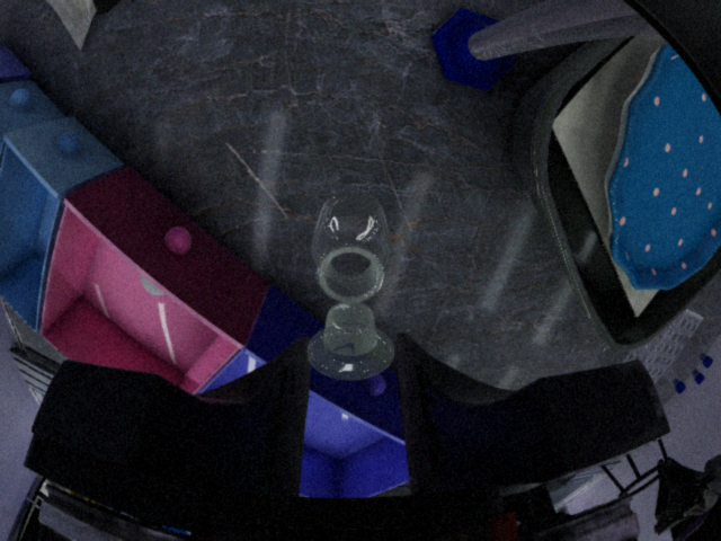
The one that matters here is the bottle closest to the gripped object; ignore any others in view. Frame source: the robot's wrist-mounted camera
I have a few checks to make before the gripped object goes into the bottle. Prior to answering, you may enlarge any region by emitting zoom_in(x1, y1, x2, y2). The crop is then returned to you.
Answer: zoom_in(250, 210, 440, 400)
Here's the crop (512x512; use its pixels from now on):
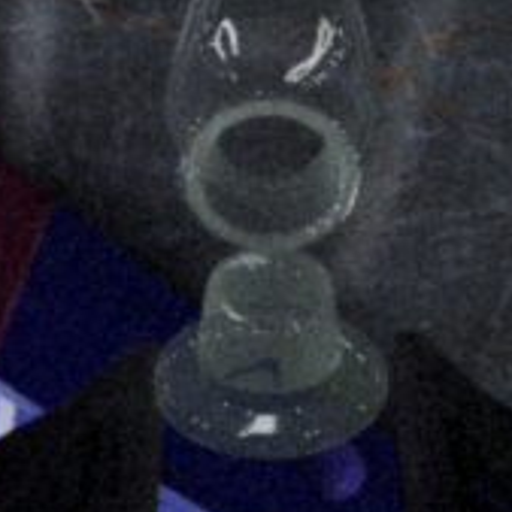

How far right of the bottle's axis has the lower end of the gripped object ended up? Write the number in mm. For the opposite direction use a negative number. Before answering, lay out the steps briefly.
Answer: Leading end at [269, 290], bottle at [270, 178]
Gap along the axis ≈ 13.3 mm
Pushed straight in, it lands at [270, 248]
Its miss has a component of 1.7 px right
Scale that way ≈ 5.38 px/mm
Offset = 1.7 / 5.38 = 0.3 mm
Final answer: 0.3

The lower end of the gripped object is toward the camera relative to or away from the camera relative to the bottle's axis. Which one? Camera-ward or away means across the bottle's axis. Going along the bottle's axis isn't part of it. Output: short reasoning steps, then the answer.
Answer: Leading end at [269, 290], bottle at [270, 178]
Gap along the axis ≈ 13.3 mm
Pushed straight in, it lands at [270, 248]
Its miss has a component of 70.4 px away from the camera
Scale that way ≈ 4.55 px/mm
Offset = 70.4 / 4.55 = 15.5 mm
Final answer: away

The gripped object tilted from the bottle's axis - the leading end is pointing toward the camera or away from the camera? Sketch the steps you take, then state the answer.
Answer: If it were straight, the gripped object would be seen about 37° from end-on
It's seen about 47° from end-on
Its tail end leans 47 - 37 = 10° away from the camera, so its leading end points toward the camera
Final answer: toward
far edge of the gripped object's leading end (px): [268, 331]
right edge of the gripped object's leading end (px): [332, 290]
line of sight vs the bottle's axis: 30°
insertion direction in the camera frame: [-0.01, -0.48, 0.87]
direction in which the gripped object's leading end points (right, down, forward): [-0.03, -0.62, 0.78]
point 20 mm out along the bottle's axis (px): [268, 239]
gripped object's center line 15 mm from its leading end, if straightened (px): [268, 345]
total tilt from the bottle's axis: 10°
